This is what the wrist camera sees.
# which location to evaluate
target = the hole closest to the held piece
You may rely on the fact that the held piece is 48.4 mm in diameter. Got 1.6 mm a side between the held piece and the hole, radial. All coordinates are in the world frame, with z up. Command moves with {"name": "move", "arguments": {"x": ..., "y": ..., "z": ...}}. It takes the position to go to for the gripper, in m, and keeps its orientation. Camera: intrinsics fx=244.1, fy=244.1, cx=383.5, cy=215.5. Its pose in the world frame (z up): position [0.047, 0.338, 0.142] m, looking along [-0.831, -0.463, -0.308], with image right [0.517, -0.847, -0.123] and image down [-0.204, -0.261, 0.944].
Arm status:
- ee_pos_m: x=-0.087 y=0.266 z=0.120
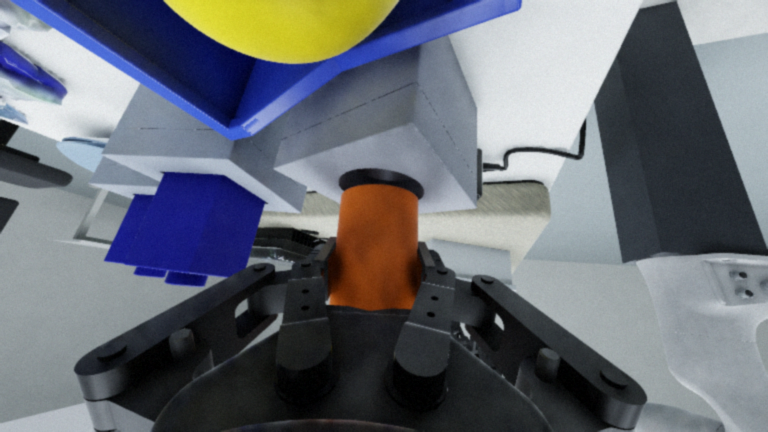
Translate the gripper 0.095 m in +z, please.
{"name": "move", "arguments": {"x": -0.087, "y": 0.266, "z": 0.215}}
